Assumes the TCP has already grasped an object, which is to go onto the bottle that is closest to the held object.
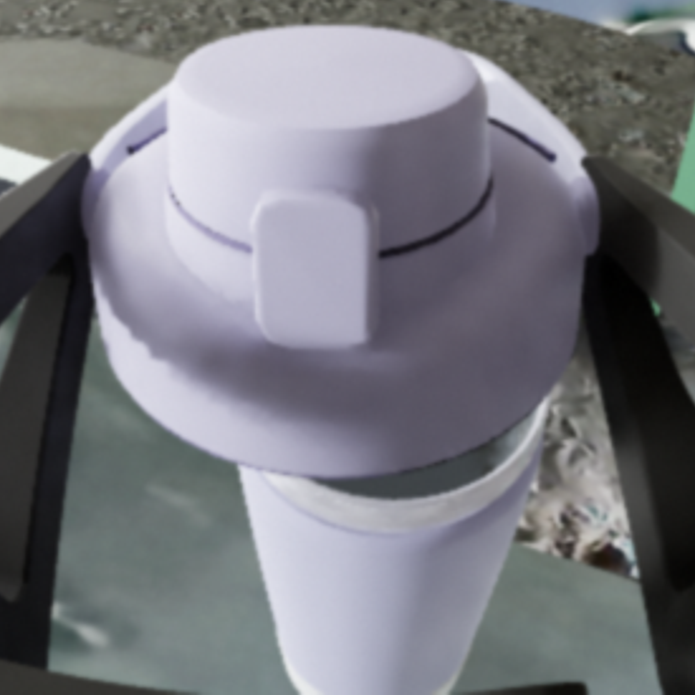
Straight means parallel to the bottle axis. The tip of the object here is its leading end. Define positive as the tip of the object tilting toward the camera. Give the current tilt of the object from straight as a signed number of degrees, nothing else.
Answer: 10

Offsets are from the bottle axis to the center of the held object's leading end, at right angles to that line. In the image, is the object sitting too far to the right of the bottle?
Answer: No

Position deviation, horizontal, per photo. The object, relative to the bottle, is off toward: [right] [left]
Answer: Left

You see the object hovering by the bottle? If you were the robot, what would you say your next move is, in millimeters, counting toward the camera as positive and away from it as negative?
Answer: -19.4 mm

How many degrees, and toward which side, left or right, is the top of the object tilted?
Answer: 2 degrees, left

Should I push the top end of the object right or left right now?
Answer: Right

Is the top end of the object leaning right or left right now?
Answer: Left
